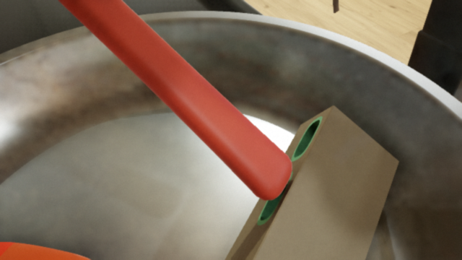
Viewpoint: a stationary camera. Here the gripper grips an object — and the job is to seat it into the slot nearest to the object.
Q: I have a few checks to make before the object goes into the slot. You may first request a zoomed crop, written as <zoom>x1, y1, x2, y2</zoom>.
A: <zoom>150, 10, 400, 260</zoom>
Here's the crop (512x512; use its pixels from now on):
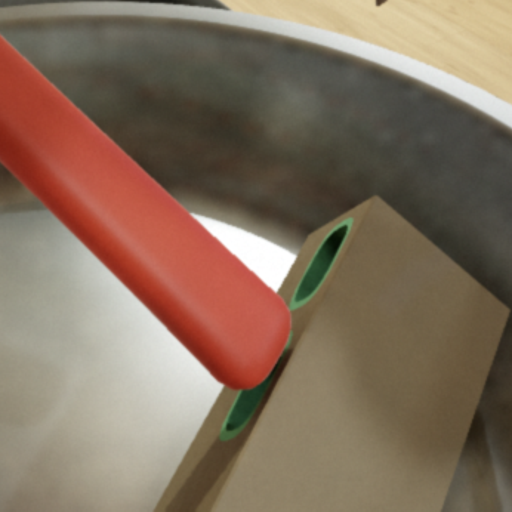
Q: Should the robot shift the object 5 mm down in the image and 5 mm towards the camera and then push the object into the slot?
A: No. That move goes the wrong way. Tilt the object's rear end 5° down in the image and 4° away from the camera, pivoting on its leading end. Move the object 5 mm down in the image and 5 mm away from the camera. Then guide it straight in.
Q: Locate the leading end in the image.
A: [272, 359]
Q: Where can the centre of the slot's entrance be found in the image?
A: [256, 383]
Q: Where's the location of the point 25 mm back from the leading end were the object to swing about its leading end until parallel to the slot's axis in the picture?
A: [165, 274]
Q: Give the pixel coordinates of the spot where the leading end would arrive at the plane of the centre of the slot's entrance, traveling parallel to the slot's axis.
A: [281, 367]
